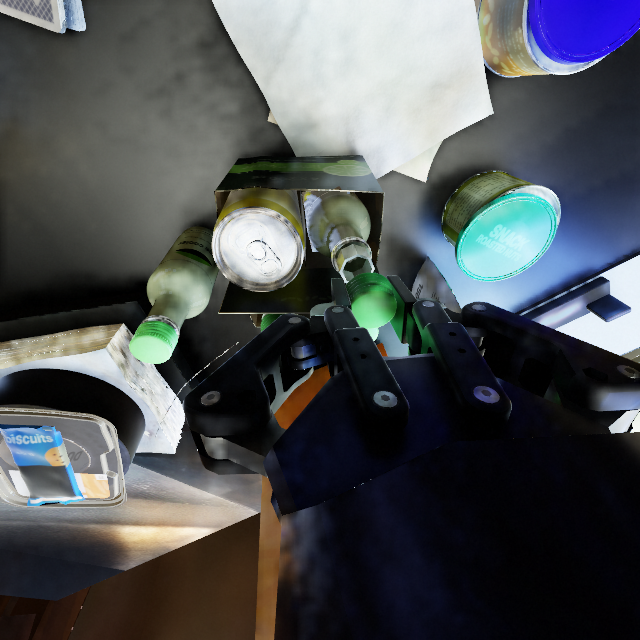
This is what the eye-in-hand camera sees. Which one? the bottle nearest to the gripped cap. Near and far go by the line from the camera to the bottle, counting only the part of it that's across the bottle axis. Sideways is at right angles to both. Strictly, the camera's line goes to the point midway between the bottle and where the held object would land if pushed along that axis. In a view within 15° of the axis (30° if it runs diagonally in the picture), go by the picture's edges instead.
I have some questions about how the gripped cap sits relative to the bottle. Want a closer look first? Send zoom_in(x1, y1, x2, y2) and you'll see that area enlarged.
zoom_in(310, 230, 410, 330)
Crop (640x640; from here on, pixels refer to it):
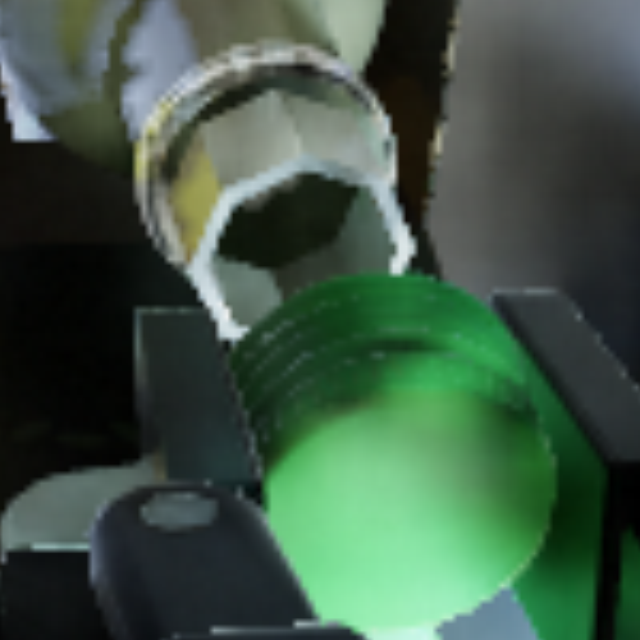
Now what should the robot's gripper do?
Swing the gripped cap's rear end 4 deg right and 3 deg towards the camera, pivoting on its leading end. Move the gripped cap 2 mm towards the camera. Then guide it straight on.
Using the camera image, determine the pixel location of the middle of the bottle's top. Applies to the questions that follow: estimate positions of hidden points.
(301,261)
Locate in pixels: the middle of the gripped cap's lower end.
(361,391)
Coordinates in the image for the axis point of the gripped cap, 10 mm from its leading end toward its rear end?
(382,465)
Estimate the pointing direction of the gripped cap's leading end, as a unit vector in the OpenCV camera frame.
[-0.05, -0.66, 0.75]
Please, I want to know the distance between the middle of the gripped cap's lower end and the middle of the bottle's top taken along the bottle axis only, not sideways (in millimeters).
19
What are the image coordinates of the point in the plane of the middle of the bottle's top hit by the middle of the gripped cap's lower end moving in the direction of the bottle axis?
(314,280)
